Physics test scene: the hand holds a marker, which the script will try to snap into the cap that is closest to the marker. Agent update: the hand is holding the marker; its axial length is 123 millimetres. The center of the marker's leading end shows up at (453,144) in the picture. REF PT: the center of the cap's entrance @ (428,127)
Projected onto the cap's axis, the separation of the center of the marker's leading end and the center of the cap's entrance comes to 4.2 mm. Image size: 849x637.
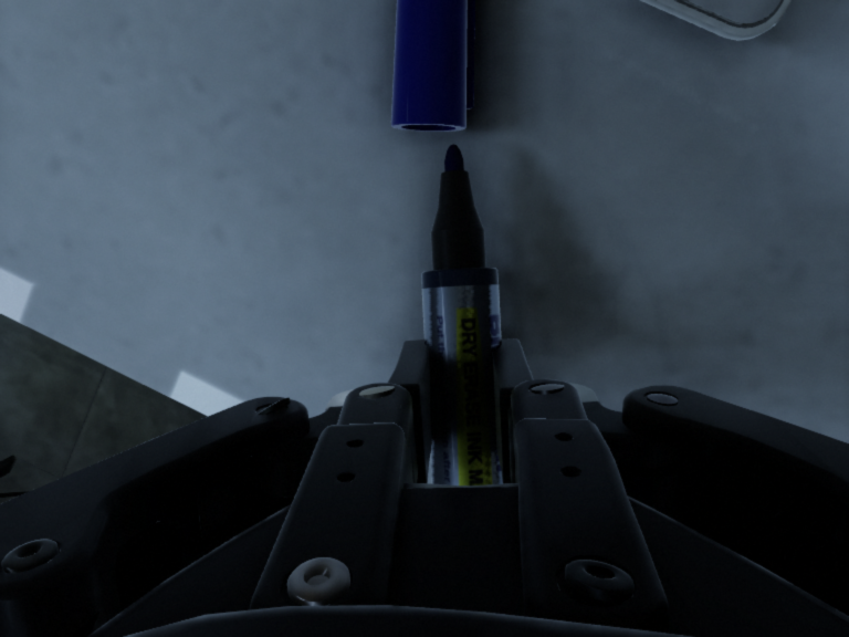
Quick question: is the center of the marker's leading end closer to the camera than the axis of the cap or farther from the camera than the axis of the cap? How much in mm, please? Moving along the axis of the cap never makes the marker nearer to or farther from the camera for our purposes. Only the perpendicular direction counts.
Hard to tell from this view: probably between 12.0 mm closer and 1.0 mm closer. I'd look again from closer, or from another side.

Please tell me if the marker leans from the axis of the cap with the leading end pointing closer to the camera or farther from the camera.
farther

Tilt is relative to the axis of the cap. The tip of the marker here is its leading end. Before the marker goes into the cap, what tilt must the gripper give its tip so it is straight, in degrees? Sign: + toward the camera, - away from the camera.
+10°

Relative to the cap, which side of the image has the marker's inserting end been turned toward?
Left

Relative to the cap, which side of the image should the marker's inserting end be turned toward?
Right

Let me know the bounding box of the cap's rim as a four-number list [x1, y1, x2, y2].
[401, 124, 455, 130]

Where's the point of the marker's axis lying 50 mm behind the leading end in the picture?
(463,351)

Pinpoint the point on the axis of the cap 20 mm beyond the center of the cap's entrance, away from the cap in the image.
(426,209)
